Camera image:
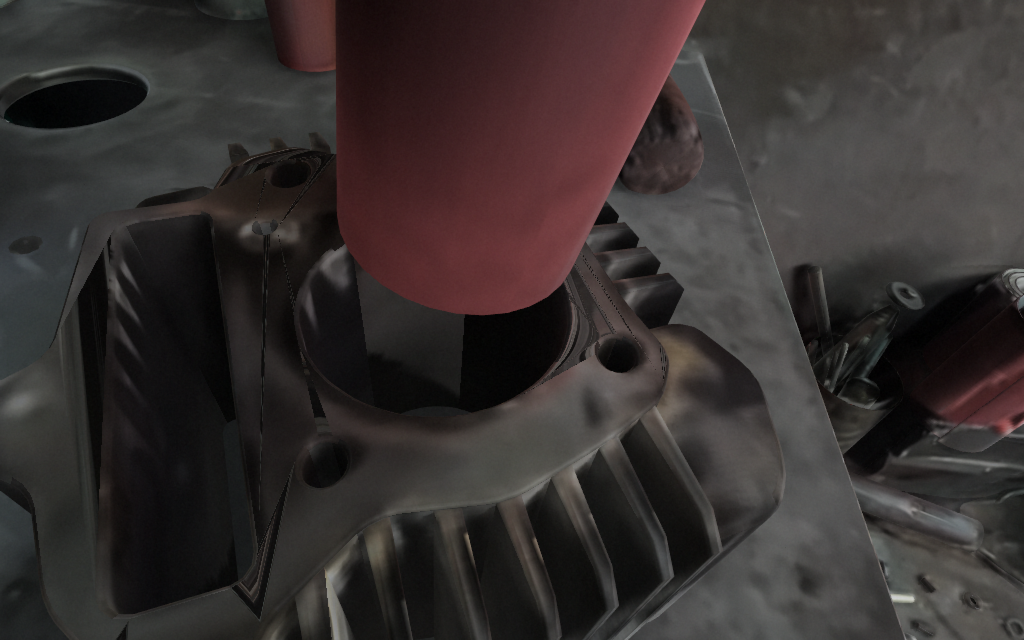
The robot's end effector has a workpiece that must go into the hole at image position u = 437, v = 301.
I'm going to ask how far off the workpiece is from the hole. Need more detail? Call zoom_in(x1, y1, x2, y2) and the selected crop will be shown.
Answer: zoom_in(160, 0, 730, 570)
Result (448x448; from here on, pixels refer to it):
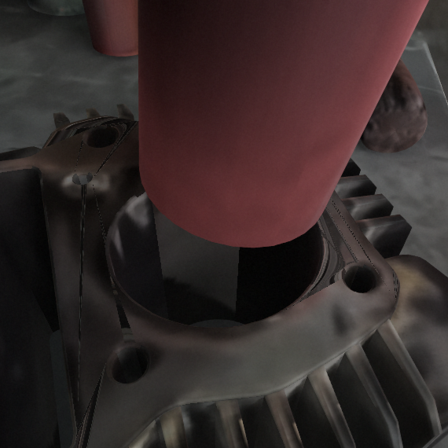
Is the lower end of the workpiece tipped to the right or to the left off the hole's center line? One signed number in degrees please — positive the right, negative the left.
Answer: -8
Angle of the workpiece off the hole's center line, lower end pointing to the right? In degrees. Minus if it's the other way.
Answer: -8
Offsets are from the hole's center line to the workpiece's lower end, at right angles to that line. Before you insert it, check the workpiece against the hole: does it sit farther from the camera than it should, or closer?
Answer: Farther
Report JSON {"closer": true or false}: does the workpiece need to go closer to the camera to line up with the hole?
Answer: {"closer": true}
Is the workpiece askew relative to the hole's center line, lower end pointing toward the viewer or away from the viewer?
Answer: Away
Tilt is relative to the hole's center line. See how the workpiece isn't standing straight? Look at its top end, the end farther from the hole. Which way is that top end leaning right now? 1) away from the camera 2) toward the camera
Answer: 2
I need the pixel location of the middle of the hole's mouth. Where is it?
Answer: [218, 236]
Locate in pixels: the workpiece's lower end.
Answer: [237, 172]
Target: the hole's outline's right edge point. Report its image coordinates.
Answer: [321, 239]
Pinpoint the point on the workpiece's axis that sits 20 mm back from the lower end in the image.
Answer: [254, 103]
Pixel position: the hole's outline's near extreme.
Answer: [214, 326]
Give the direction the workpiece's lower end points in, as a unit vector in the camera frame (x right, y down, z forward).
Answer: [-0.24, 0.60, 0.77]
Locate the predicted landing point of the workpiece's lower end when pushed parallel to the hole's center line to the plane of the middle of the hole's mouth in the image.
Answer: [236, 190]
